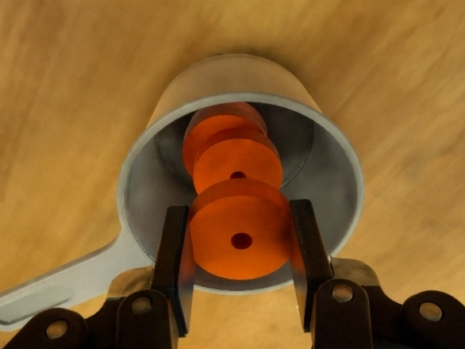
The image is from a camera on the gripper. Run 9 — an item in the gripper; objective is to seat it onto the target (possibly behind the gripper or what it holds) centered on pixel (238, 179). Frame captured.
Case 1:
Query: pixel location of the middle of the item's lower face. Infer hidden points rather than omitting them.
[240, 222]

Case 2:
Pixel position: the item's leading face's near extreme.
[237, 177]

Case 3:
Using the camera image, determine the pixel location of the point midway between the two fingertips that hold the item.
[240, 222]

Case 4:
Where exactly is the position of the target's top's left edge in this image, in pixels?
[193, 182]

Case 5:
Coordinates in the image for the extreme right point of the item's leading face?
[293, 219]

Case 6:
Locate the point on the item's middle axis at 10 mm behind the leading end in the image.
[241, 241]

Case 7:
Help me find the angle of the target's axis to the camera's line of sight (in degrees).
32°

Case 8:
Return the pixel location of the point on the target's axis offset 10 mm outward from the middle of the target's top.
[239, 193]

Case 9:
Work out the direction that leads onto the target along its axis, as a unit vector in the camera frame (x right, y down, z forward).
[-0.04, -0.60, 0.80]

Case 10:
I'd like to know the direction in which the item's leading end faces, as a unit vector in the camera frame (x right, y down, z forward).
[-0.01, -0.61, 0.79]

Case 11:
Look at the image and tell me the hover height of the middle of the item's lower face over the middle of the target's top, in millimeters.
30.8 mm

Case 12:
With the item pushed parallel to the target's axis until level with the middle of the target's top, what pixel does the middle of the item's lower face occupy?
[237, 175]

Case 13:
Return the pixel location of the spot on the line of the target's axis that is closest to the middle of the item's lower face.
[241, 226]

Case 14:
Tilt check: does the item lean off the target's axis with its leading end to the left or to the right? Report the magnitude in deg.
right, 2°

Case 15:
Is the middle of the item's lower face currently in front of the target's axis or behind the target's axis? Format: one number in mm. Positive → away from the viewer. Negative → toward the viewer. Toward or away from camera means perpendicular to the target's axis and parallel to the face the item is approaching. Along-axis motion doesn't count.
-2.0

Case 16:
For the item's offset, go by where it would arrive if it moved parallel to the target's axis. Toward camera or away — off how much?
2.0 mm toward the camera.
